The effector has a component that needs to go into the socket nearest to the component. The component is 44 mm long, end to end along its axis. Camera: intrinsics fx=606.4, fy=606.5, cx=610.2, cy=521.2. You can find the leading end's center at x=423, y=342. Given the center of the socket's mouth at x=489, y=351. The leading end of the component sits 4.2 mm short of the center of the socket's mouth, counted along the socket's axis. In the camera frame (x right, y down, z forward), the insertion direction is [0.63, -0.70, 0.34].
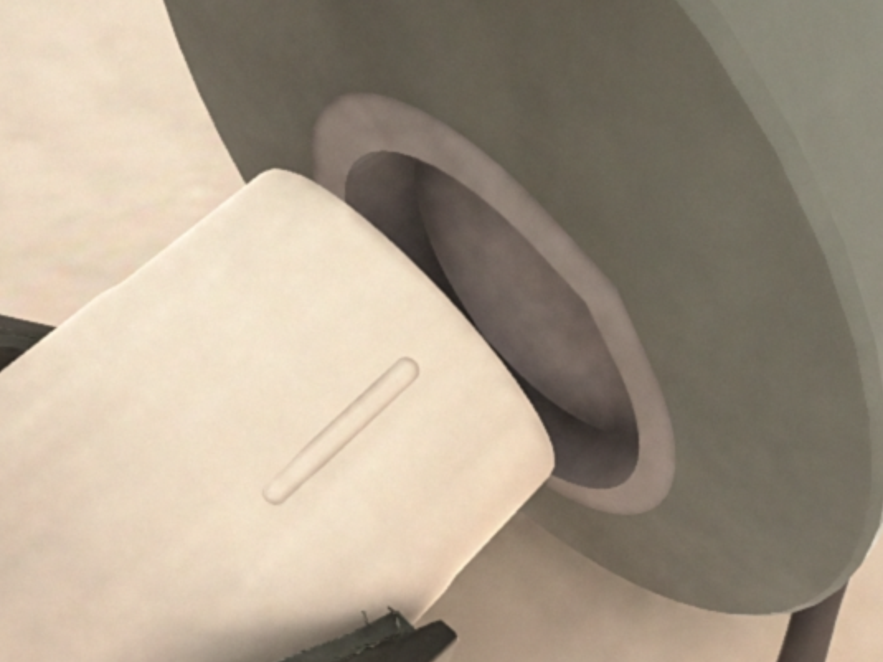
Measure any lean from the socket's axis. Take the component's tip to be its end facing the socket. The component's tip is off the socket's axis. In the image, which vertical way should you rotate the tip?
Down
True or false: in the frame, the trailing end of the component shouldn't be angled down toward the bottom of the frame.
True
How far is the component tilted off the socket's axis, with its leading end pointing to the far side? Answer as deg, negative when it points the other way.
-7.0
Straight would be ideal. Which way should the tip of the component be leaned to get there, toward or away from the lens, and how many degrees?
Away from the lens, 7.0°
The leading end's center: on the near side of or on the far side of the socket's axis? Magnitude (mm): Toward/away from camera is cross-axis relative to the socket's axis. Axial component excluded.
far side, 3.3 mm
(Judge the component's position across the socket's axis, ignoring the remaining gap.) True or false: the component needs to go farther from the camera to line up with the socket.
False
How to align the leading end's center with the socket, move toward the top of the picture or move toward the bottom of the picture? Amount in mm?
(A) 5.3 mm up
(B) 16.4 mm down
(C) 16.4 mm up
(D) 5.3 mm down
D
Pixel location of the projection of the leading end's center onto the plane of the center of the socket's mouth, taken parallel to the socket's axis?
x=450, y=320
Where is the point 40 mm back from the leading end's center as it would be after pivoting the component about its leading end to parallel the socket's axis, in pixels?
x=105, y=604
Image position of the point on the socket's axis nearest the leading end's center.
x=463, y=373
